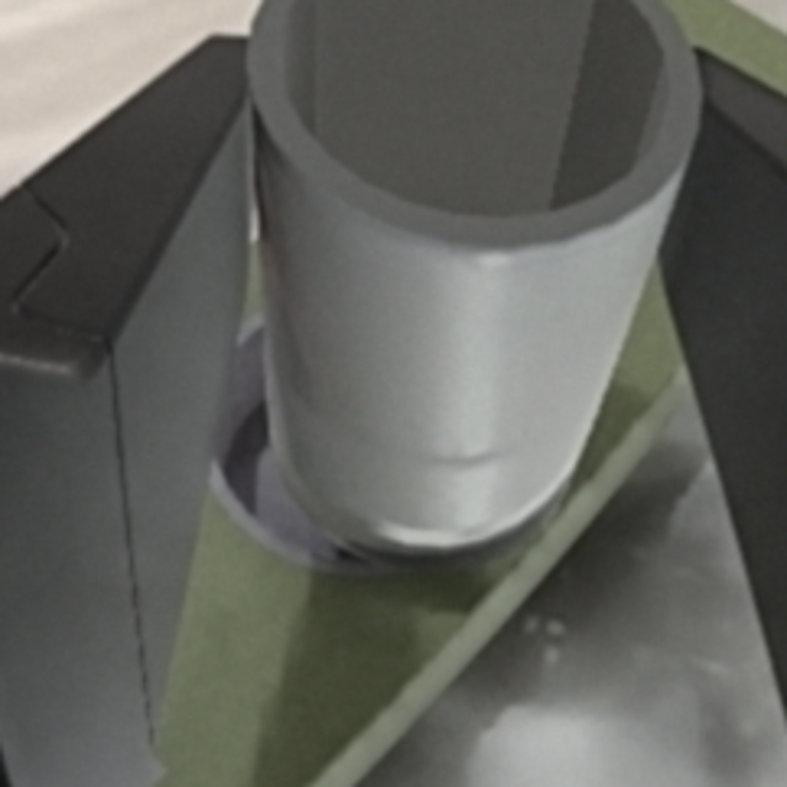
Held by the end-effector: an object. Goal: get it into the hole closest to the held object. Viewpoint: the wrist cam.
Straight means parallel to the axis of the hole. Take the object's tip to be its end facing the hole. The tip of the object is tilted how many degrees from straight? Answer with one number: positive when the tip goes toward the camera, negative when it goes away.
+2°

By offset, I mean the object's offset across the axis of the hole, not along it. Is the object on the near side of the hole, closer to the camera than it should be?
Yes

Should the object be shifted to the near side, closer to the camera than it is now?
No

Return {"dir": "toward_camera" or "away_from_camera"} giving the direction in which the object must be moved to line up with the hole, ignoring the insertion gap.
{"dir": "away_from_camera"}

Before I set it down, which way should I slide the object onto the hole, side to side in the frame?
Left

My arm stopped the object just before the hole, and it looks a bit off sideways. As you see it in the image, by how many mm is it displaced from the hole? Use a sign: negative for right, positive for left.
-7.6 mm

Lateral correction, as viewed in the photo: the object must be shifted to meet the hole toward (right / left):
Left
